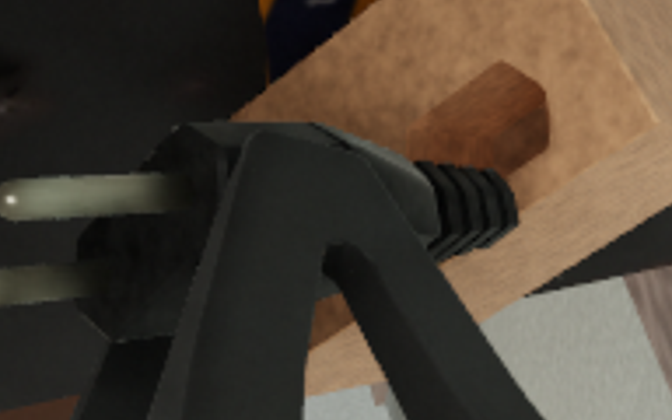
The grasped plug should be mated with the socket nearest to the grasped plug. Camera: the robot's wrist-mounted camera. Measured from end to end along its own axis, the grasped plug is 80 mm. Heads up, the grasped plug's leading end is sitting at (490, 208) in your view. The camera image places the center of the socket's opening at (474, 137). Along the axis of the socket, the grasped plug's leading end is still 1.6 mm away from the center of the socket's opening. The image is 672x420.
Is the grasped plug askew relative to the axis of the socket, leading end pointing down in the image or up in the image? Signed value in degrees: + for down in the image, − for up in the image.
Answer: -4
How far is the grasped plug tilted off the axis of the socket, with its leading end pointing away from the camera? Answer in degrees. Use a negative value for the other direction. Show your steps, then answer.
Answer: Leading end at (490, 208)
50 mm back along its center line: (205, 230)
If it were straight, that would be at (273, 207)
The difference has a component of 73.6 px away from the camera
At about 6.87 px/mm, that's 73.6 / 6.87 = 10.7 mm
Its tail end leans asin(10.7 / 50) = 12° that way, so its leading end points towards the camera
Answer: -12
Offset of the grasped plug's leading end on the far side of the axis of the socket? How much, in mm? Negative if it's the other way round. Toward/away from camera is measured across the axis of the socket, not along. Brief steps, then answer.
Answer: Leading end at (490, 208), socket at (474, 137)
Gap along the axis ≈ 1.6 mm
Pushed straight in, it lands at (495, 208)
Its miss has a component of 23.4 px towards the camera
Scale that way ≈ 6.09 px/mm
Offset = 23.4 / 6.09 = 3.8 mm
Answer: -3.8
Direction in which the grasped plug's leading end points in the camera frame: [0.72, 0.05, 0.69]
